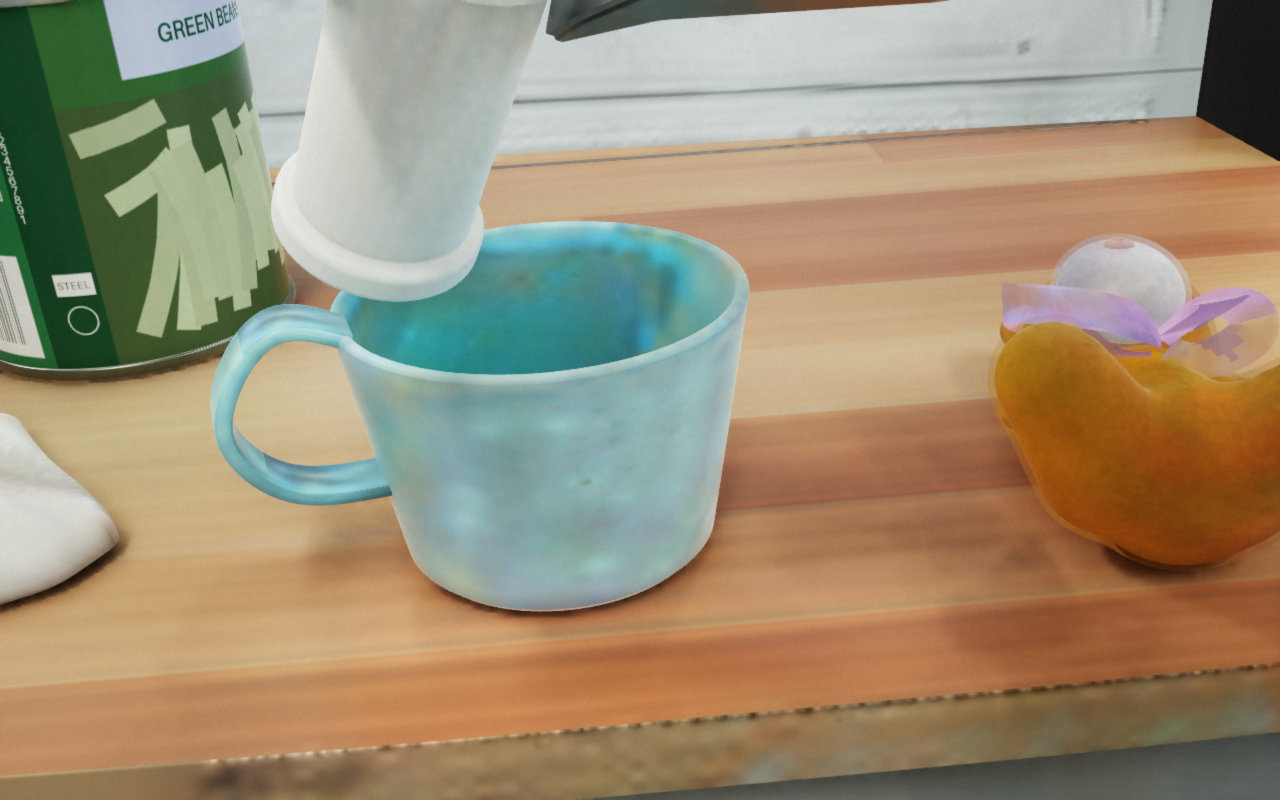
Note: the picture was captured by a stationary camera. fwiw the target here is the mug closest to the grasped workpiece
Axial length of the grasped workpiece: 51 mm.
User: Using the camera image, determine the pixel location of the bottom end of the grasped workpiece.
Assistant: (376, 228)

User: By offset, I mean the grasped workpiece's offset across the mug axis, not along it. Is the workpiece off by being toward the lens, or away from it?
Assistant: Away from the lens, 10.1 mm.

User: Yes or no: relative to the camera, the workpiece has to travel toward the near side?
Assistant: Yes

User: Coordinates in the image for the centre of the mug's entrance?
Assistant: (539, 288)

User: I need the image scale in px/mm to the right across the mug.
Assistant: 7.1

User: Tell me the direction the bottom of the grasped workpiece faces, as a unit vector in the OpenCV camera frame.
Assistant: [-0.34, 0.62, 0.71]

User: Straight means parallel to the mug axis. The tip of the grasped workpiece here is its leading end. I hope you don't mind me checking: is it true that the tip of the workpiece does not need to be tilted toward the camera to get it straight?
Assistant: No

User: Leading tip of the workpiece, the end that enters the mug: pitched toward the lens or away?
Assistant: Away

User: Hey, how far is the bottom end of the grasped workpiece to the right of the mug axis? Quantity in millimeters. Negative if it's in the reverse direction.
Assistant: -21.8

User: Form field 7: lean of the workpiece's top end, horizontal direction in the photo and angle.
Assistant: Right, 18°

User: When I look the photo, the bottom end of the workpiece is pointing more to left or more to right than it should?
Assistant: left

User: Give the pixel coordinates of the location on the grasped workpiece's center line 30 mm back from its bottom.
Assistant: (421, 58)

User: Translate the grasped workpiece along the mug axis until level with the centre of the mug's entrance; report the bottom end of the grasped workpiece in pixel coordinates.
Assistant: (384, 280)
